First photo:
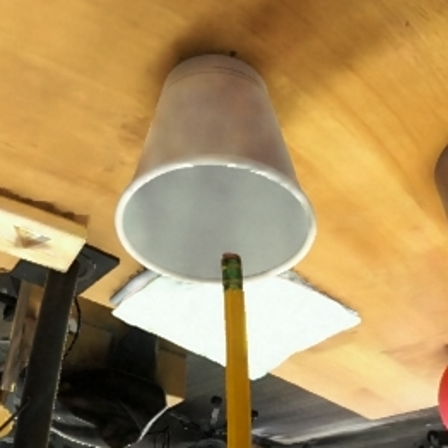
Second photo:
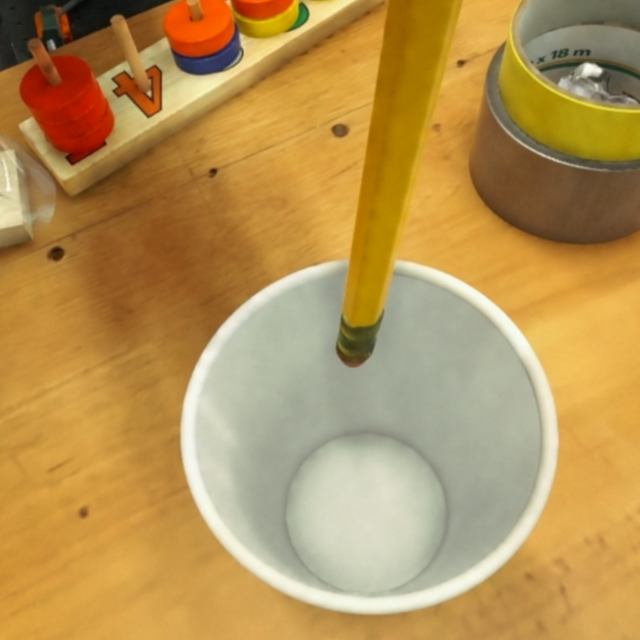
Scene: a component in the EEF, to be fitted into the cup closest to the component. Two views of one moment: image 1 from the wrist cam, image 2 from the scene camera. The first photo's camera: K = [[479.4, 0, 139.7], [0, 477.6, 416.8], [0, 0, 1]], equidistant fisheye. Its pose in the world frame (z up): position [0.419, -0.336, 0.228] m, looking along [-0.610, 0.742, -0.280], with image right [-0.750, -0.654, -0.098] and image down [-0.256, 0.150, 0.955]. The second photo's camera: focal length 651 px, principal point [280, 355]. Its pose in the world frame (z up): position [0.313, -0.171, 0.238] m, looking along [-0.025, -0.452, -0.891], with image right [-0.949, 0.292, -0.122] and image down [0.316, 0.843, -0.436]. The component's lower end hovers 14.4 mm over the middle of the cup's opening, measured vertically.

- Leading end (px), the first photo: [230, 253]
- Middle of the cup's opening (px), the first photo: [215, 233]
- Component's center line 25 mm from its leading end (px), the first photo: [234, 307]
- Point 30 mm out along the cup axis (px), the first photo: [213, 289]
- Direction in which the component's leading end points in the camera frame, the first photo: [0.02, -0.98, 0.20]
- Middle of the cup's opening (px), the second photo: [362, 412]
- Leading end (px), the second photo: [354, 355]
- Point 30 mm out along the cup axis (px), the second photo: [360, 357]
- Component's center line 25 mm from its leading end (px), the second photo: [367, 294]
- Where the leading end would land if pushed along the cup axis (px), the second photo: [355, 381]
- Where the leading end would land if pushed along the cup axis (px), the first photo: [230, 227]

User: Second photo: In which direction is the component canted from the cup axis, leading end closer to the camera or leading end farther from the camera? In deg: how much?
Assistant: 1.4° closer

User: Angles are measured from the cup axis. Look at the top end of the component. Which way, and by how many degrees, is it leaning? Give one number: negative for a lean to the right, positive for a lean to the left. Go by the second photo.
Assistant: -6.7°

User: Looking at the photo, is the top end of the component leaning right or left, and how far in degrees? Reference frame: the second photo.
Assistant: Right, 6.7°

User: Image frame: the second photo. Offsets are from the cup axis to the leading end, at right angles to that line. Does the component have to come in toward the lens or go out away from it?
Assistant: in

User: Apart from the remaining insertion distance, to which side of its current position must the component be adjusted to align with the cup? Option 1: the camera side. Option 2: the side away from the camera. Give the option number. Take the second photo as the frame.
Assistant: 1

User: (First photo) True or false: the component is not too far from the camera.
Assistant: True

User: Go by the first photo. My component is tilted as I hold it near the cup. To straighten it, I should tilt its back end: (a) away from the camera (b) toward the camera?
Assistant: b

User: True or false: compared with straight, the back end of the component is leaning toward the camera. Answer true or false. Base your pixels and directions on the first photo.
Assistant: false
